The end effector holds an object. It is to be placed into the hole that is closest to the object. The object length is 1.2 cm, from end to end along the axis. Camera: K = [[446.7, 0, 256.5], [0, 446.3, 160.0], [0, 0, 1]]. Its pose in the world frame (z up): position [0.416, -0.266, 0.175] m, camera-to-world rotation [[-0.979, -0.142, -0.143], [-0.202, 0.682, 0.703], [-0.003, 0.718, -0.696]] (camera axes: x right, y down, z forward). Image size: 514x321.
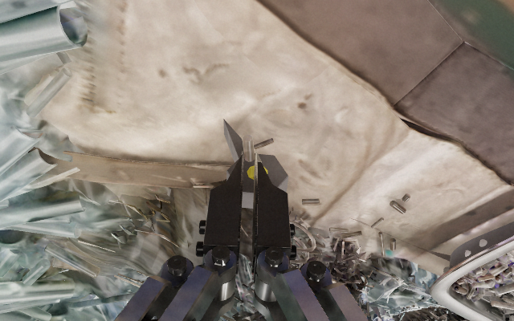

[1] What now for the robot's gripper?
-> Tilt the object's back end 6 degrees to the right and 3 degrees toward the viewer, pivoting on its leading end. Move the object 3.7 mm to the right and 10.4 mm away from the viewer. Then push it straight in.
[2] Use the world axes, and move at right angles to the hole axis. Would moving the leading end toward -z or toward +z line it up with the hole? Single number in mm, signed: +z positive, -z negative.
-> -10.3
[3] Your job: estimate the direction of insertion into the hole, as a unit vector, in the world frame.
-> [-0.17, 0.99, 0.00]
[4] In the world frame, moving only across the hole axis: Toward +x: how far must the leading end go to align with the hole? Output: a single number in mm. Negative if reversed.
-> -3.9
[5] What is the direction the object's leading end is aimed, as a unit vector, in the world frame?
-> [-0.28, 0.96, 0.06]
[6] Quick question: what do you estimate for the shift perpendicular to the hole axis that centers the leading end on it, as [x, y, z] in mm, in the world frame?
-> [-3.9, -0.7, -10.3]
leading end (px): [249, 159]
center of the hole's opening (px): [257, 172]
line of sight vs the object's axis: 48 degrees
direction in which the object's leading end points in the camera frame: [0.08, 0.73, 0.67]
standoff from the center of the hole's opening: 19.9 mm
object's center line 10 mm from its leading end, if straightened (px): [250, 142]
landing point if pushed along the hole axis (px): [249, 188]
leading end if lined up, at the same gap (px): [258, 143]
